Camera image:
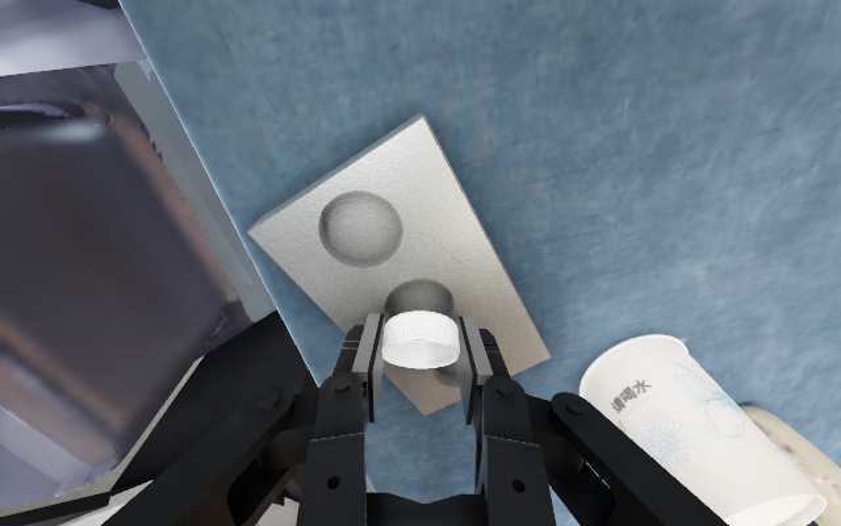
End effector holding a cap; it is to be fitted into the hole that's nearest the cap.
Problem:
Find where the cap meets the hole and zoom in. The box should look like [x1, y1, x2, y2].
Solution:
[350, 250, 490, 390]
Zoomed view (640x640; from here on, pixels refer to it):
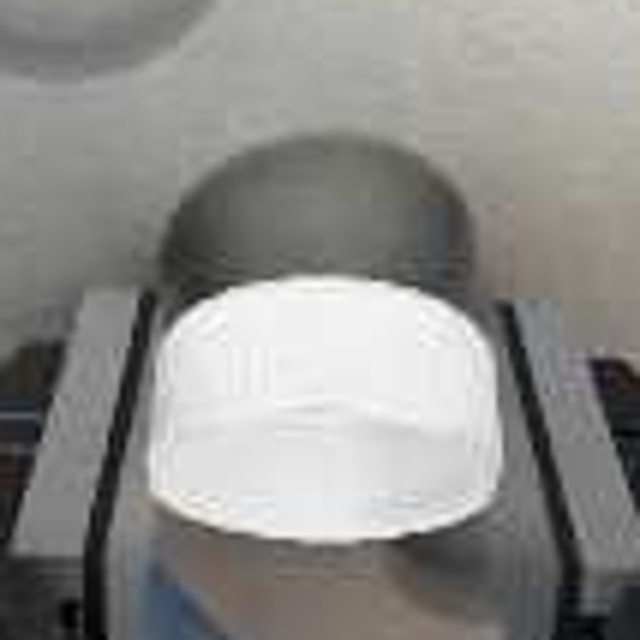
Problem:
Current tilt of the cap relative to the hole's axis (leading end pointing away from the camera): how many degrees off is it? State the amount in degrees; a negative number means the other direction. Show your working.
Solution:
Leading end at [325, 345]
10 mm back along its center line: [324, 446]
If it were straight, that would be at [336, 419]
The difference has a component of 32.9 px away from the camera
At about 8.29 px/mm, that's 32.9 / 8.29 = 4.0 mm
Its tail end leans asin(4.0 / 10) = 24° that way, so its leading end points toward the camera
Answer: -24
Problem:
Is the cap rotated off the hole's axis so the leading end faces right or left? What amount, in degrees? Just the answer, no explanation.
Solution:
8° right
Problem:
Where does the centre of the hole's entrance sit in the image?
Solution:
[318, 268]
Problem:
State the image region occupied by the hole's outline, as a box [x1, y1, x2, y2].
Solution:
[157, 131, 477, 391]
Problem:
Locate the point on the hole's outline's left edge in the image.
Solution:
[159, 293]
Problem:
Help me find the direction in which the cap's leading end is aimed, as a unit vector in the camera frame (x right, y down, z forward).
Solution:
[0.01, -0.80, 0.60]
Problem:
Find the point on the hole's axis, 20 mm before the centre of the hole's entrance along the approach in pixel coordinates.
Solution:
[339, 402]
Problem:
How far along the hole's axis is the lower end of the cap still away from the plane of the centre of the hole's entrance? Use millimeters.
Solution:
12.2 mm
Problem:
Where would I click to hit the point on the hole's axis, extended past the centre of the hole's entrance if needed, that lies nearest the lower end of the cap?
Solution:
[330, 346]
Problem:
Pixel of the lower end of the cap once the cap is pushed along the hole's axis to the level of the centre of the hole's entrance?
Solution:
[314, 268]
